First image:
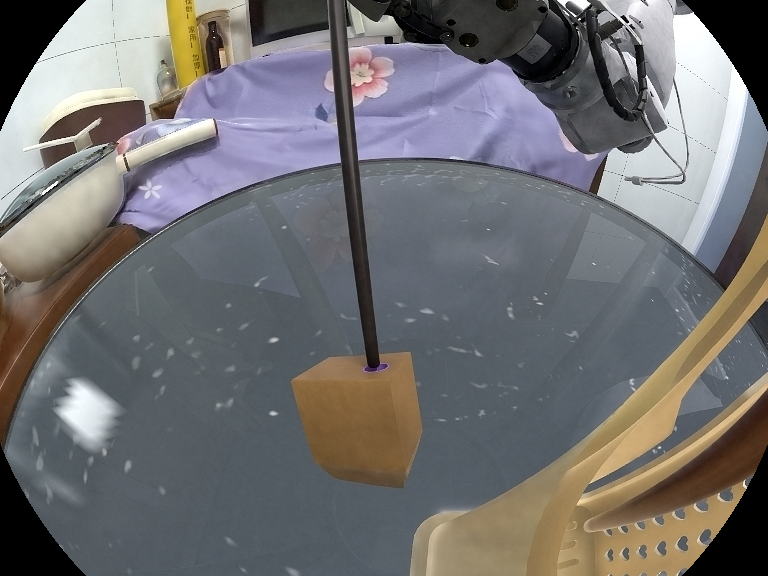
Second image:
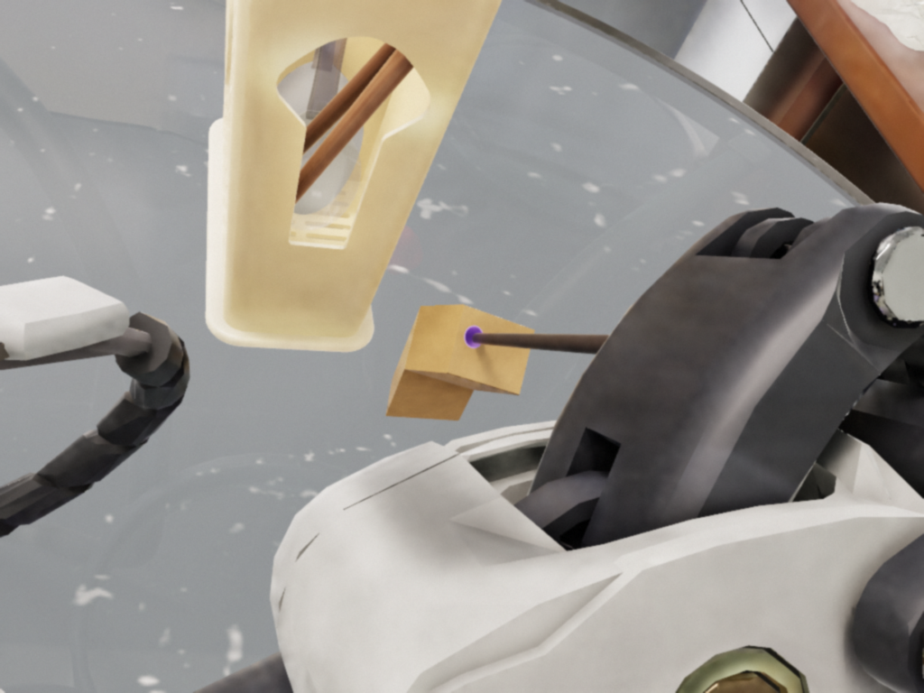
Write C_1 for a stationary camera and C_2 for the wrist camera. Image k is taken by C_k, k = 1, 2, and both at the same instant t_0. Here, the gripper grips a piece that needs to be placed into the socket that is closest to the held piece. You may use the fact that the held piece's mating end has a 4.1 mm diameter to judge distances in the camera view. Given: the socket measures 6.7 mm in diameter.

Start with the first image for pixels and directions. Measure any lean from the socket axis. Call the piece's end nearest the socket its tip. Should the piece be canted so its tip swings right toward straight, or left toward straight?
Right
